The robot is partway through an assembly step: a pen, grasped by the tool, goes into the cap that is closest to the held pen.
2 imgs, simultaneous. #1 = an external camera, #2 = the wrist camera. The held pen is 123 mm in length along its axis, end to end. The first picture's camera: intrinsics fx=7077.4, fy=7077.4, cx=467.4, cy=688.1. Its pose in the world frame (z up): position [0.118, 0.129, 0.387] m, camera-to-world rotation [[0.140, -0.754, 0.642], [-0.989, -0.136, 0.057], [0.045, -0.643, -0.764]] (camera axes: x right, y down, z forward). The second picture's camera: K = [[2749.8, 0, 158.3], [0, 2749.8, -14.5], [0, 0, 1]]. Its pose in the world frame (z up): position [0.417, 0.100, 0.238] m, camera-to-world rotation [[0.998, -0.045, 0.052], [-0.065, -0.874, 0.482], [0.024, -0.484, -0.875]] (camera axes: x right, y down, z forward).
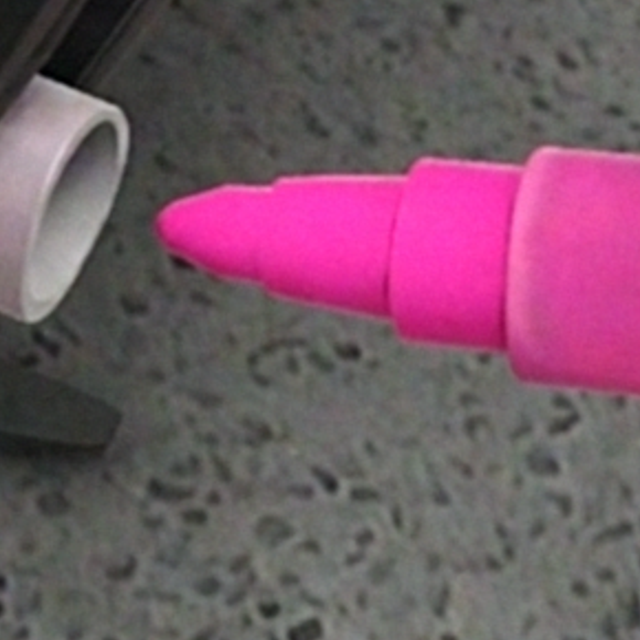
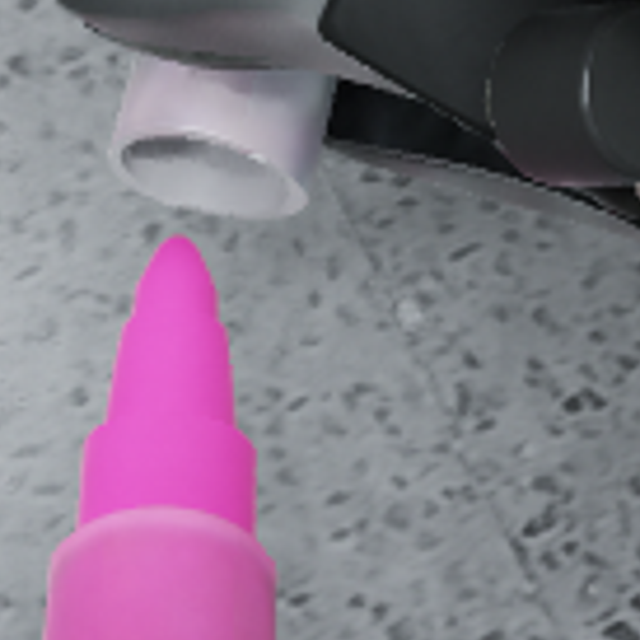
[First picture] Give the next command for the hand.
Swing the pen's back end 15.9° down in the image and 2.1° away from the camera, pivoting on its leading end. Move the pen 2.1 mm away from the camera. Then push it straight in.
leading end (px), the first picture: (157, 225)
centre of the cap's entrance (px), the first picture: (74, 210)
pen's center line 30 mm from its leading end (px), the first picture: (611, 270)
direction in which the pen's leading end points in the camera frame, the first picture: [-0.96, -0.11, 0.25]
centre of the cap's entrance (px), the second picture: (204, 175)
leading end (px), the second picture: (178, 239)
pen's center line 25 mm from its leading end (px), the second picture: (164, 560)
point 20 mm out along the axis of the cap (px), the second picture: (138, 434)
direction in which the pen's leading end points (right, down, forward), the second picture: [0.04, -0.78, 0.62]
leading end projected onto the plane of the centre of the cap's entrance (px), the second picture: (198, 161)
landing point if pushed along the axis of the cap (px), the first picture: (72, 190)
